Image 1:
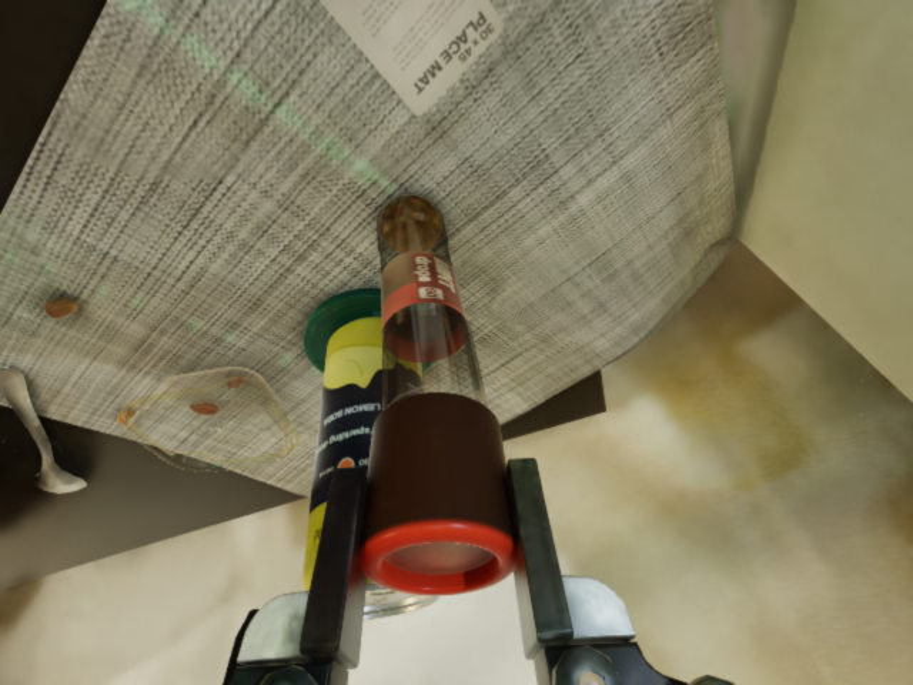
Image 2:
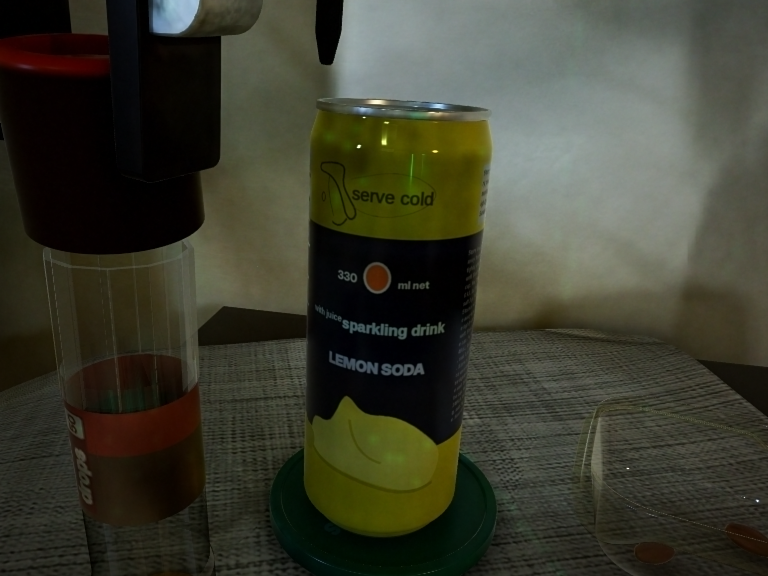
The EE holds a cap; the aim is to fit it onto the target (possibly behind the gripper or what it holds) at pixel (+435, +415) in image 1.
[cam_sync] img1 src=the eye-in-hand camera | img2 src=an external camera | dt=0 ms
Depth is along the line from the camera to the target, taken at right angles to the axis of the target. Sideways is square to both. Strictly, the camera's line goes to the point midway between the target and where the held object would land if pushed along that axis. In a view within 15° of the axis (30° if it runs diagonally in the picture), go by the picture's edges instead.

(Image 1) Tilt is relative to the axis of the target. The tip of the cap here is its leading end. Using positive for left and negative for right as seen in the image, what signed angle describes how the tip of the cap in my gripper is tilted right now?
-5.5°
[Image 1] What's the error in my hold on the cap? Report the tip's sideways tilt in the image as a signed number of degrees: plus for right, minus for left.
5.5°
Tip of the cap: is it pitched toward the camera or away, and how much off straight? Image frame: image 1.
Away, 7.2°
